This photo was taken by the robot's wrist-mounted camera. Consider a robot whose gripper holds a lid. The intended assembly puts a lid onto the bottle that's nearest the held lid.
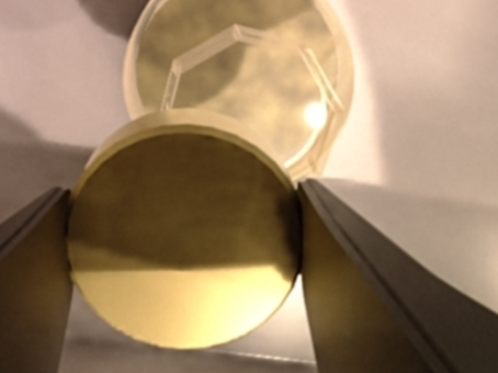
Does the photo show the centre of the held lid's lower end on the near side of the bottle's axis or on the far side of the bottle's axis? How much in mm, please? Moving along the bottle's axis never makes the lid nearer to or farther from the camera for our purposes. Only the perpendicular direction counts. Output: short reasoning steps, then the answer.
Leading end at (185, 215), bottle at (249, 124)
Gap along the axis ≈ 4.3 mm
Pushed straight on, it lands at (186, 203)
Its miss has a component of 73.8 px to the far side
Scale that way ≈ 5.42 px/mm
Offset = 73.8 / 5.42 = 13.6 mm
=> far side, 13.6 mm
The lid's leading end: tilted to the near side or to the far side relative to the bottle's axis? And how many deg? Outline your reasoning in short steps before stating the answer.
If it were straight, the lid would be seen about 29° from end-on
It's seen about 25° from end-on
Its rear end leans 29 - 25 = 4° to the near side, so its leading end points to the far side
=> far side, 4 degrees
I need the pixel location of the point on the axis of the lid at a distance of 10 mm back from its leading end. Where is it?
(183, 244)
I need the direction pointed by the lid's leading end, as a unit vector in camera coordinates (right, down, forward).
[0.02, -0.21, 0.98]
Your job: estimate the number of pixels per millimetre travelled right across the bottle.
6.0
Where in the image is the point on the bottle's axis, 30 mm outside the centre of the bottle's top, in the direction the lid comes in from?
(272, 214)
